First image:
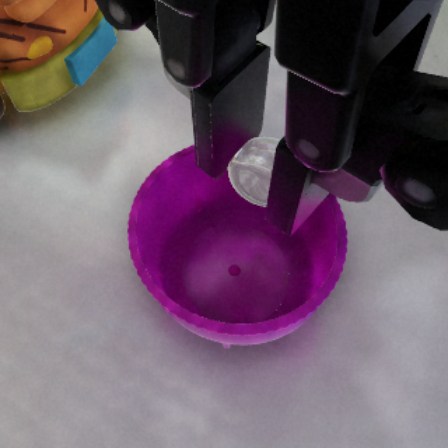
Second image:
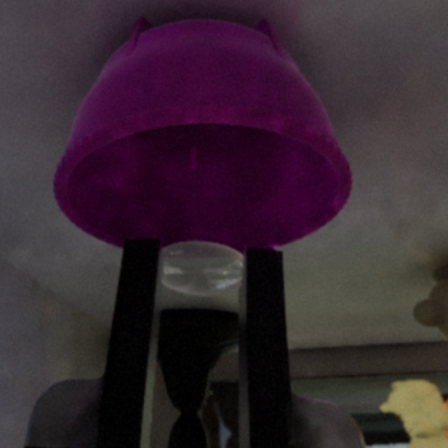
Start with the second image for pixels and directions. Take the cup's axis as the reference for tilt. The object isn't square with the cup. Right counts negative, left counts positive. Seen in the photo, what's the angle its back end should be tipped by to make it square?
-4°

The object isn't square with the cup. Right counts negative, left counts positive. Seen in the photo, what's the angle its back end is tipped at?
4°

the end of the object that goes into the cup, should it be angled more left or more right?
left

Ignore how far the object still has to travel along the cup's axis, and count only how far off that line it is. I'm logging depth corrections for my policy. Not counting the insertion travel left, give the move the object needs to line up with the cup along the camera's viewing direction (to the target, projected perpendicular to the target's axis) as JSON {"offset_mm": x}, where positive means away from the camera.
{"offset_mm": -15}

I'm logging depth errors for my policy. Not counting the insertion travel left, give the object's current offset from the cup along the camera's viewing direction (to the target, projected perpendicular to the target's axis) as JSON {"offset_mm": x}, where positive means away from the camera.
{"offset_mm": 15}

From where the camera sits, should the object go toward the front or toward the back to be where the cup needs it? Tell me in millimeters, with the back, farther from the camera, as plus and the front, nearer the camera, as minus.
-15 mm
